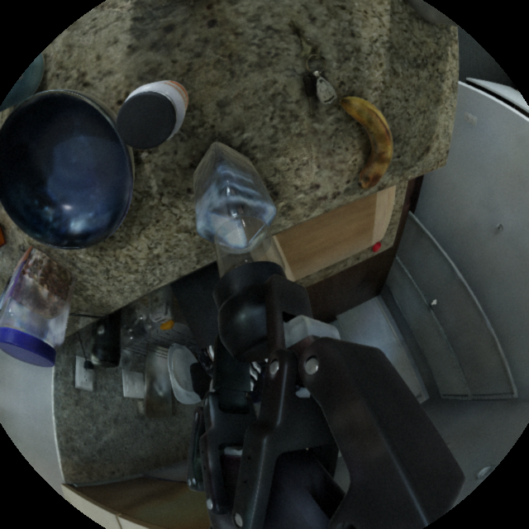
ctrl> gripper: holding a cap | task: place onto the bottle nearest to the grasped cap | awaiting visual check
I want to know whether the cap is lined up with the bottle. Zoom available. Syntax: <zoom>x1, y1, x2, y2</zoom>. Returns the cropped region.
<zoom>160, 210, 300, 350</zoom>
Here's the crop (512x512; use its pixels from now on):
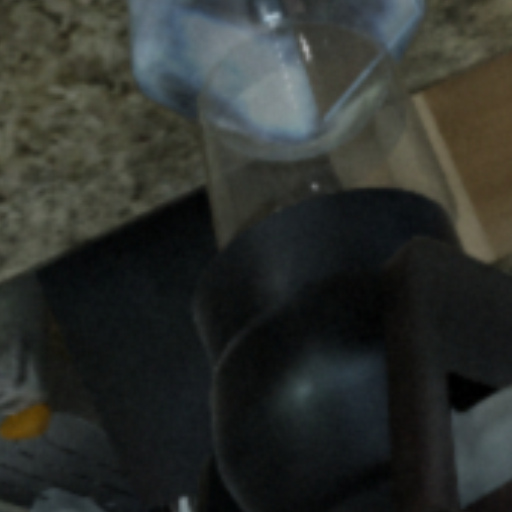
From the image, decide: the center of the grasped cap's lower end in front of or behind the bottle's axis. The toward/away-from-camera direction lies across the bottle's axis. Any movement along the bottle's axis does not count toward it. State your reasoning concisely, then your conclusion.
Leading end at x=328, y=281, bottle at x=345, y=255
Gap along the axis ≈ 6.2 mm
Pushed straight on, it lands at x=320, y=252
Its miss has a component of 10.2 px toward the viewer
Scale that way ≈ 3.08 px/mm
Offset = 10.2 / 3.08 = 3.3 mm
Answer: In front
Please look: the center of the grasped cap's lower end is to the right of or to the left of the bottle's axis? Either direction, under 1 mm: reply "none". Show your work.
Leading end at x=328, y=281, bottle at x=345, y=255
Gap along the axis ≈ 6.2 mm
Pushed straight on, it lands at x=320, y=252
Its miss has a component of 23.6 px to the left
Scale that way ≈ 5.61 px/mm
Offset = 23.6 / 5.61 = 4.2 mm
Answer: Left
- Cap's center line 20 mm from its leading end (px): x=367, y=380
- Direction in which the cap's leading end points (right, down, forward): [-0.34, -0.73, 0.59]
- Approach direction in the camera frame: [-0.27, -0.76, 0.59]
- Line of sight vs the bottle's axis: 57°
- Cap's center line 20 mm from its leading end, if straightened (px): x=357, y=384
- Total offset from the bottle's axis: 5.4 mm
